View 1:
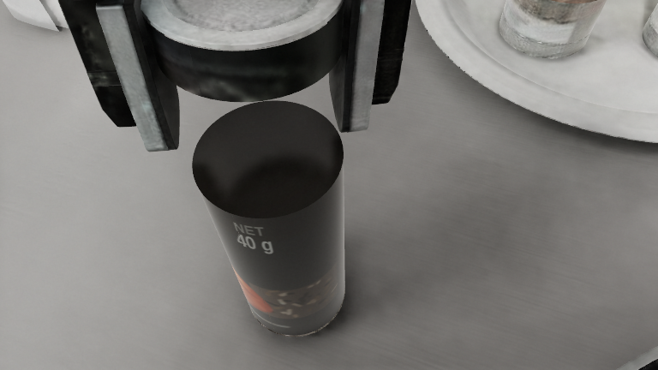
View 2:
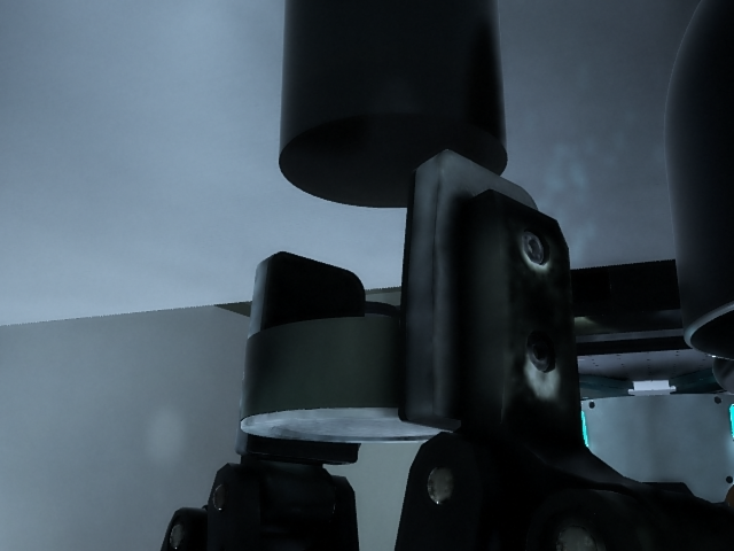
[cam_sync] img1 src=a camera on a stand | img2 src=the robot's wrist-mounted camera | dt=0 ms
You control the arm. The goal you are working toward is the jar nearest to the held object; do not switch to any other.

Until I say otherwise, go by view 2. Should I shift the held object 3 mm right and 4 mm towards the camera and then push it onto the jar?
No. That move goes the wrong way. Swing the held object's tail end 4° away from the camera, pivoting on its leading end. Move the held object 3 mm right and 4 mm away from the camera. Then slide it straight on.
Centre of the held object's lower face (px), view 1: x=250, y=39
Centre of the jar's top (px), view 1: x=268, y=154
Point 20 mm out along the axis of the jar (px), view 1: x=256, y=99
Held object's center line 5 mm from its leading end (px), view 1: x=247, y=19
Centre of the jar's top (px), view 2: x=392, y=168
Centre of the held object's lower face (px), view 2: x=373, y=349
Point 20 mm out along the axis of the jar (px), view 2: x=393, y=277
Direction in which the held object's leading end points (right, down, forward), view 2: [0.01, -0.95, 0.32]
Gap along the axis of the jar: 33 mm
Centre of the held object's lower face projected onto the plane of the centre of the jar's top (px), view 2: x=373, y=159
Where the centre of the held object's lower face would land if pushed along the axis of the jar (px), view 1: x=270, y=139
